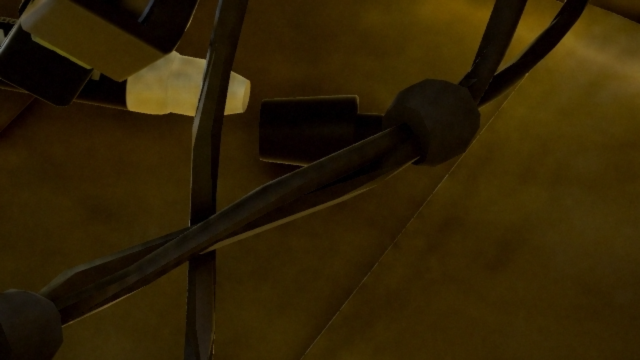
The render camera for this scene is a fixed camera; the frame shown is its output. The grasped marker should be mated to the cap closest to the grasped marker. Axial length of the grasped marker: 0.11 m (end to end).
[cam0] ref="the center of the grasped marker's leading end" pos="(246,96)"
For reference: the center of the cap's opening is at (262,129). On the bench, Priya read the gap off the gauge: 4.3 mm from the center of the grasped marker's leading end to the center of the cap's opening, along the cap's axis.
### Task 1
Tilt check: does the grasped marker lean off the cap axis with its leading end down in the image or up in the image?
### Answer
Down
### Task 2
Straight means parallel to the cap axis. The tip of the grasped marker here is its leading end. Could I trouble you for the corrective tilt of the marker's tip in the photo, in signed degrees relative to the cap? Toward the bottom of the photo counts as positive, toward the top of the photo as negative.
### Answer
-8°
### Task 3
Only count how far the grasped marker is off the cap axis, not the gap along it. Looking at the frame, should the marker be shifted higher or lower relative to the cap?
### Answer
Lower
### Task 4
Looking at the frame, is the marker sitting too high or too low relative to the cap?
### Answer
Too high
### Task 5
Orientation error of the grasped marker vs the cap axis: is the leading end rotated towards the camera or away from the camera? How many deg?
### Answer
Towards, 6°
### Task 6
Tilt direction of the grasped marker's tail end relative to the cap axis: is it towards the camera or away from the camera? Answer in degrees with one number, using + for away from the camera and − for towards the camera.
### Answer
6
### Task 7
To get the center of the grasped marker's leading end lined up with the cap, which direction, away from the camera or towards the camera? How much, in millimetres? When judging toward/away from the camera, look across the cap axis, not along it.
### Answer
Can't tell exactly from this view: somewhere between 6.0 mm towards and 9.0 mm away. I'd look again from closer, or from another side.
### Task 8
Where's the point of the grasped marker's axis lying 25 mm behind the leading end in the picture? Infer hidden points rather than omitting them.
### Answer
(149,79)
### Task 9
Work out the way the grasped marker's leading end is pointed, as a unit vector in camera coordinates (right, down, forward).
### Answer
[0.97, 0.18, -0.15]
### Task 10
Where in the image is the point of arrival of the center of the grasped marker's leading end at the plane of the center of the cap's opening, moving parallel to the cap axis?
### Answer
(263,96)
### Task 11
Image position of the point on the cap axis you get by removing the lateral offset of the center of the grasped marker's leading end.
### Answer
(245,129)
